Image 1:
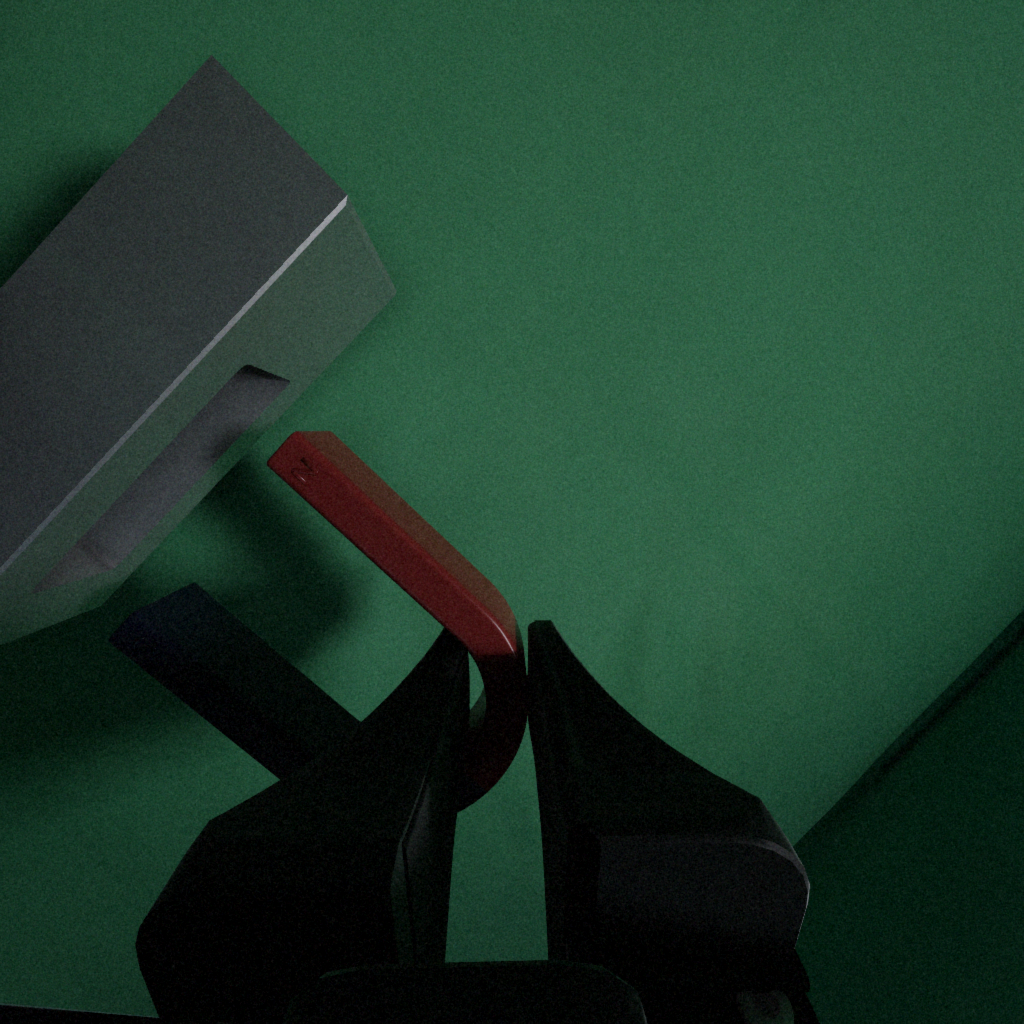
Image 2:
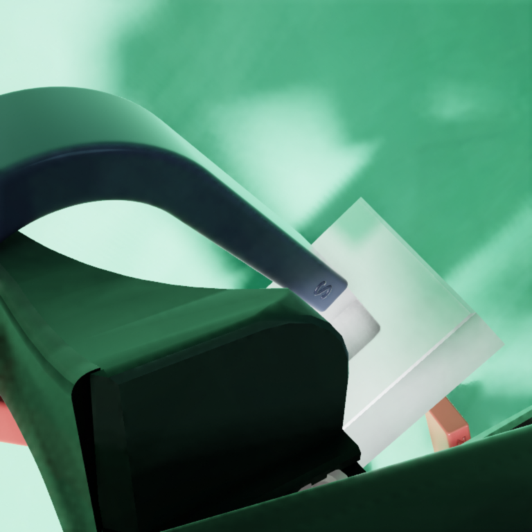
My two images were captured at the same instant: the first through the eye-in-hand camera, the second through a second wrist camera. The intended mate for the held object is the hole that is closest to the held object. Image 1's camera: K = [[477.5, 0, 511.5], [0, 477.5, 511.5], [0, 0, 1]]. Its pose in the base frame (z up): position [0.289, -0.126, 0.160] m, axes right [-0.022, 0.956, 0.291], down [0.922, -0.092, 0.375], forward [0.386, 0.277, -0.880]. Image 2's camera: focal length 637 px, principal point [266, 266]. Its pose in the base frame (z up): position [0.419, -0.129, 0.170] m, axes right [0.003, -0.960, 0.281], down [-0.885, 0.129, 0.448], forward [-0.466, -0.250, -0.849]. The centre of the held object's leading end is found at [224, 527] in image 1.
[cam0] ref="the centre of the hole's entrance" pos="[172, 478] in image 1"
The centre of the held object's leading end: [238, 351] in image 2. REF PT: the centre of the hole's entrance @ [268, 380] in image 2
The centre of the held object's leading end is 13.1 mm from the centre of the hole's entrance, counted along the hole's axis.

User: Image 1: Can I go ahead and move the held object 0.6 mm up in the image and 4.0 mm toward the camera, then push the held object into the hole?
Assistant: No. Twist the held object 4 deg clockwise, as seen from its back end. Then make that move, and slide it straight in.
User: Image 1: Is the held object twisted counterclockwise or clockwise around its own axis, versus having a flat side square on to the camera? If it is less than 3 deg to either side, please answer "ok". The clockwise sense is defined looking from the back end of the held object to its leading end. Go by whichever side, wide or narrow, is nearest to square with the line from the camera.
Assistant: counterclockwise
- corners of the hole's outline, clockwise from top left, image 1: [245, 362], [291, 381], [114, 568], [26, 595]
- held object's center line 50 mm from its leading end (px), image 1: [396, 678]
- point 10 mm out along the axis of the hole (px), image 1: [210, 512]
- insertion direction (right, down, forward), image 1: [-0.71, -0.69, -0.13]
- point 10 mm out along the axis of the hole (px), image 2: [245, 371]
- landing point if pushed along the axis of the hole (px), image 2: [267, 364]
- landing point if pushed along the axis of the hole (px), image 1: [175, 485]
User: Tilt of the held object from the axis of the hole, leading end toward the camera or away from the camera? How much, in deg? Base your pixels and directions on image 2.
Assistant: 0 deg
